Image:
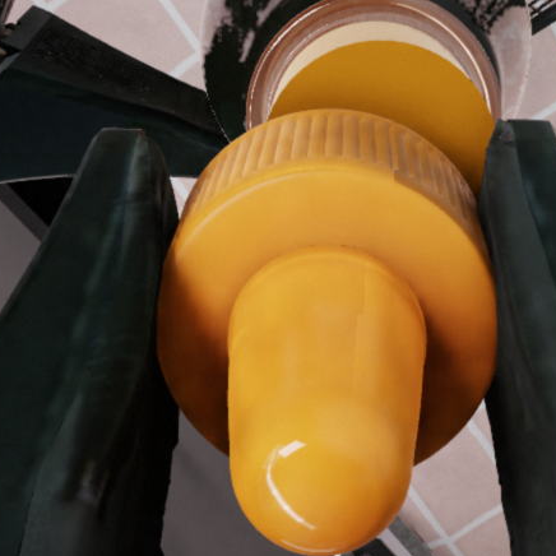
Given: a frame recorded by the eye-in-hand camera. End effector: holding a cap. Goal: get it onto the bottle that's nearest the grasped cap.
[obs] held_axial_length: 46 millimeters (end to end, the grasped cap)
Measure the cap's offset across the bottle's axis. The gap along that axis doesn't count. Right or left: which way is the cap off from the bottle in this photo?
It's off to the left.

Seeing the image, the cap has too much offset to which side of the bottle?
The left

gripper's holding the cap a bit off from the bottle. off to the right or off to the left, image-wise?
to the left

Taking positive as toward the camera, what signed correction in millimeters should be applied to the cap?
+8.4 mm

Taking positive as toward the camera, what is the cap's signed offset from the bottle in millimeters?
-8.4 mm

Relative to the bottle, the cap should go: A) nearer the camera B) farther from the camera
A
